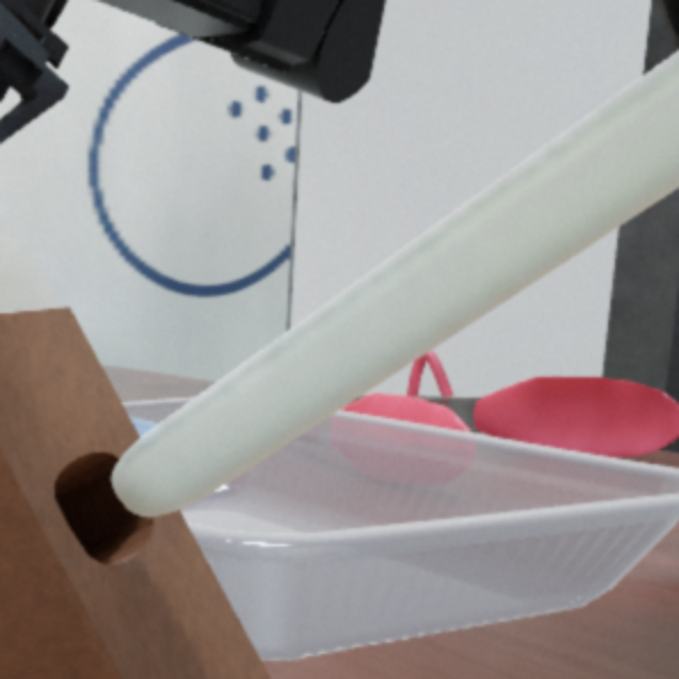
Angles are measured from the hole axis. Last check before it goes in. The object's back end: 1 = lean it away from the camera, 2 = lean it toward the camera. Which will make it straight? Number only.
1

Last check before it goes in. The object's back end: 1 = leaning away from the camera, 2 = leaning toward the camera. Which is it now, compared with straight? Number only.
2

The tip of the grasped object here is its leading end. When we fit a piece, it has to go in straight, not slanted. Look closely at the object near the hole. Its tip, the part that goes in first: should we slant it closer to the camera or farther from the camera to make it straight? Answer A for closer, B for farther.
A

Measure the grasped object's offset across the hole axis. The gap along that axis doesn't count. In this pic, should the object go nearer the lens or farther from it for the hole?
Farther

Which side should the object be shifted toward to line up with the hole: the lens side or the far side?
the far side

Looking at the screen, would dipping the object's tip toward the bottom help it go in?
No

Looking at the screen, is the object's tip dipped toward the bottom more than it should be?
Yes
